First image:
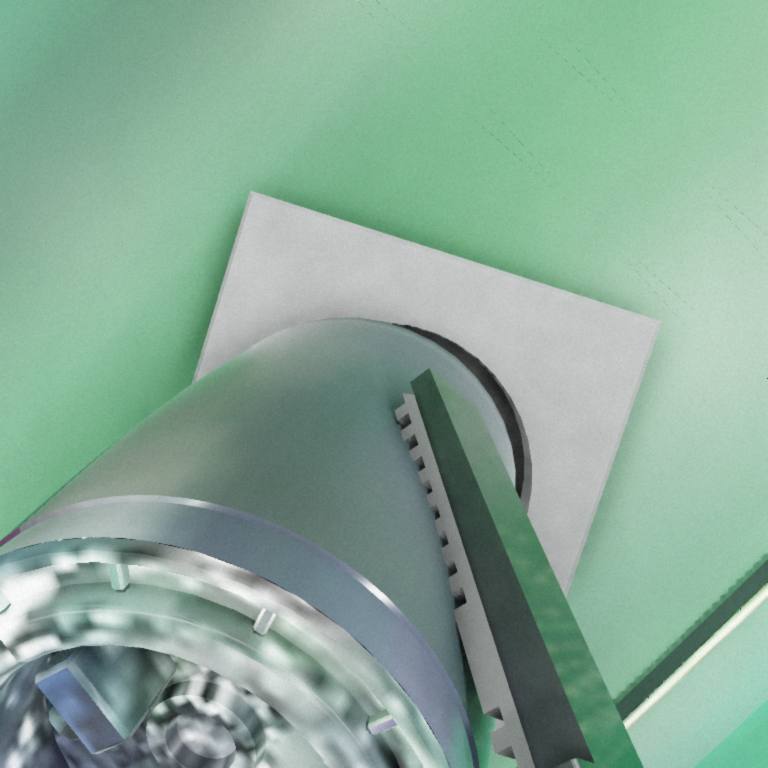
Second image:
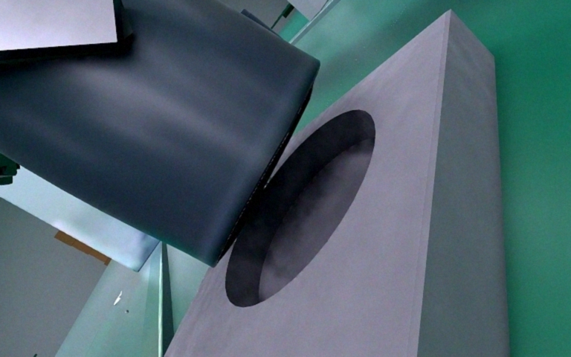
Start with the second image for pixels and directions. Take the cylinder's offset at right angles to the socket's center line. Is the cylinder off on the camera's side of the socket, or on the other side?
the other side
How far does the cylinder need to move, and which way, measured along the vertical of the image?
5 mm toward the bottom
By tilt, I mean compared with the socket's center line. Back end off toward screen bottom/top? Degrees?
Toward screen bottom, 7°
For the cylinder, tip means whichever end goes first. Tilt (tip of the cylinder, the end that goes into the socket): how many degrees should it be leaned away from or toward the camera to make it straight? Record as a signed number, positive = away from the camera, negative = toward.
15°
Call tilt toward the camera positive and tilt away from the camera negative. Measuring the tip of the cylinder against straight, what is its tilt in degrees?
+15°
